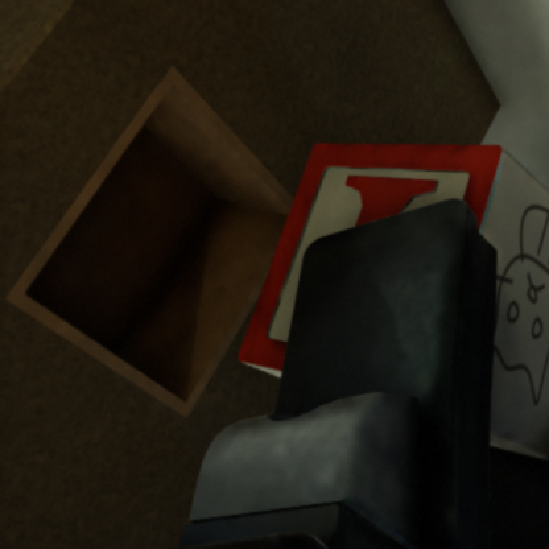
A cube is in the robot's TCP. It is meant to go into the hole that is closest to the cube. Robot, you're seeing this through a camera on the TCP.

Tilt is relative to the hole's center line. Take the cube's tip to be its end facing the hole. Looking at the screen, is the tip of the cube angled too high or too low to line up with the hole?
Too low

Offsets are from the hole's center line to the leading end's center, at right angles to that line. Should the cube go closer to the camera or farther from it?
Closer

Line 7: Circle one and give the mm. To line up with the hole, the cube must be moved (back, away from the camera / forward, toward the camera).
Forward, toward the camera, 17 mm

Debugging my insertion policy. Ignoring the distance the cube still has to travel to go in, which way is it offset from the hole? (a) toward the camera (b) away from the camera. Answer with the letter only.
b

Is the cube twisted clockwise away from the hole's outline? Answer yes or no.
No

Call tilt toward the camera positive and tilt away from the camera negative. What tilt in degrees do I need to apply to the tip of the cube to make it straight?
+4°

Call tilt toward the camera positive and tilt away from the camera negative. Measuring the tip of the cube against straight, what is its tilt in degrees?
-4°

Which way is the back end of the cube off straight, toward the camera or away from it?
Toward the camera, by 4°.
